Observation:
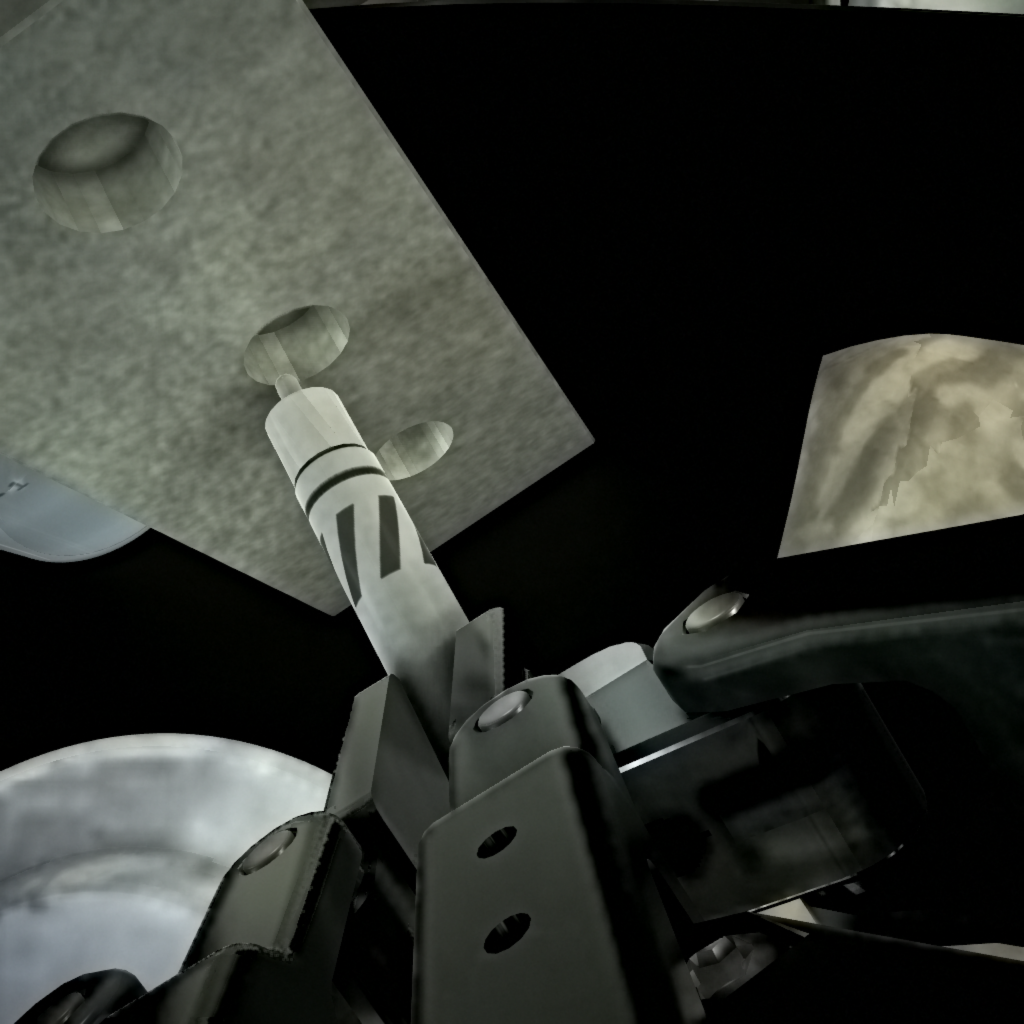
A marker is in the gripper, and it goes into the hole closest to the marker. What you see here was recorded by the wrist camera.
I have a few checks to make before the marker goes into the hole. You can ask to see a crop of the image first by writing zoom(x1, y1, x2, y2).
zoom(60, 220, 450, 610)
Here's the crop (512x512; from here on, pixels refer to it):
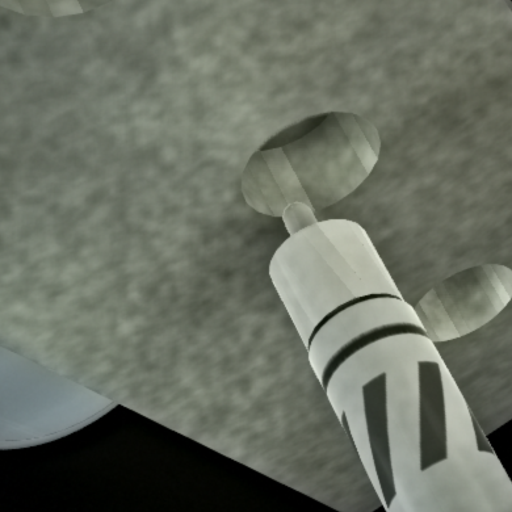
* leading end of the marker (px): (292,206)
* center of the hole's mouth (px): (312,166)
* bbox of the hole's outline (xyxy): [241, 112, 379, 216]
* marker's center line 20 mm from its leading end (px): (368,346)
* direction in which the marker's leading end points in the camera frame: [-0.47, -0.76, 0.44]
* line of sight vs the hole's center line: 53°
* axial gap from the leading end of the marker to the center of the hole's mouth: 2 mm
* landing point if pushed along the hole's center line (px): (283,190)
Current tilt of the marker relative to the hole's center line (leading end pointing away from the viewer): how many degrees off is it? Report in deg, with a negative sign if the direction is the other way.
+2
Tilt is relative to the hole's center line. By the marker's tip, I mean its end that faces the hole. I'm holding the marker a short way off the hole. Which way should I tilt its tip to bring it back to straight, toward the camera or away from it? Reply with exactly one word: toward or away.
toward
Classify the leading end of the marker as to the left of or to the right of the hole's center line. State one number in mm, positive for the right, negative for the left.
-4
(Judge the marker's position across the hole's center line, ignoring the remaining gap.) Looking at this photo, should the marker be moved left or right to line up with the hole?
It should be moved right.
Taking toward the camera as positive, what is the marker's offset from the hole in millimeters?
-2 mm
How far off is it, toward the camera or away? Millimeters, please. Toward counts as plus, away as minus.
-2 mm
